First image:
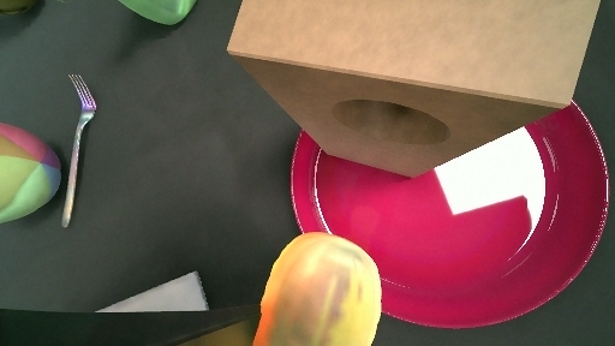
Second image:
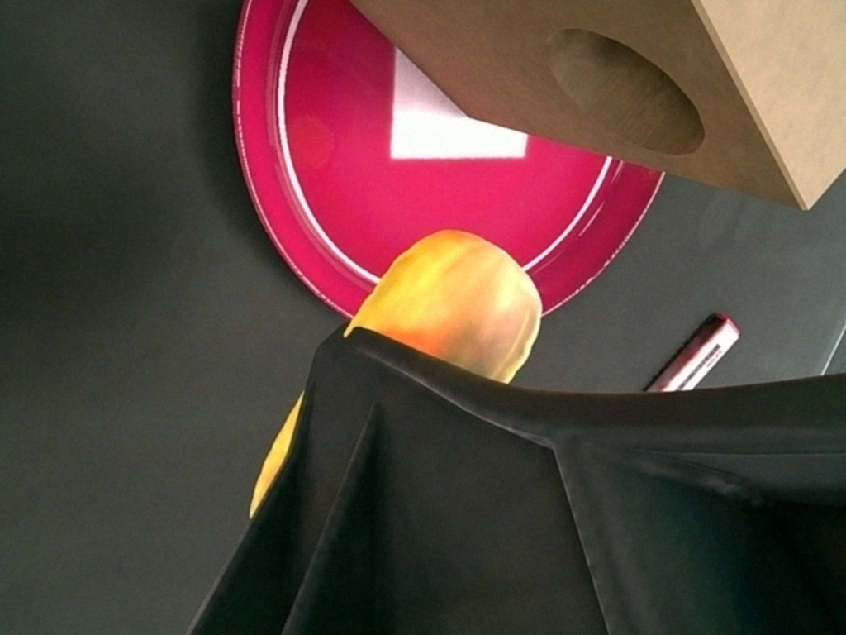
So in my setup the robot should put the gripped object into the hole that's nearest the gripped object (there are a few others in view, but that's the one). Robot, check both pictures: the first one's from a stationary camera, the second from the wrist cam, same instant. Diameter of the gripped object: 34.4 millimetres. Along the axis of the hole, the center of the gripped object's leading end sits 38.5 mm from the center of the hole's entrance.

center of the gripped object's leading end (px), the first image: (339, 237)
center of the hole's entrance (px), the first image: (385, 125)
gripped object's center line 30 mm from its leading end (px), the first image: (309, 332)
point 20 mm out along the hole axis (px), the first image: (367, 184)
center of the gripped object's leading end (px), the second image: (504, 250)
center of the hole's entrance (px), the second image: (619, 97)
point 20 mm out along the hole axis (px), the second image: (556, 179)
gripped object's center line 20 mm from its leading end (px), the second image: (444, 327)
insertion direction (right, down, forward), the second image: [0.59, -0.79, -0.16]
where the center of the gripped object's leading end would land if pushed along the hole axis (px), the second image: (628, 88)
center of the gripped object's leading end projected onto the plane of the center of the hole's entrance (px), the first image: (376, 118)
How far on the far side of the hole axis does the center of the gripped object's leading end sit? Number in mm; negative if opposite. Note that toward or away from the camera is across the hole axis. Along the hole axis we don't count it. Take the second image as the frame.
-5.7
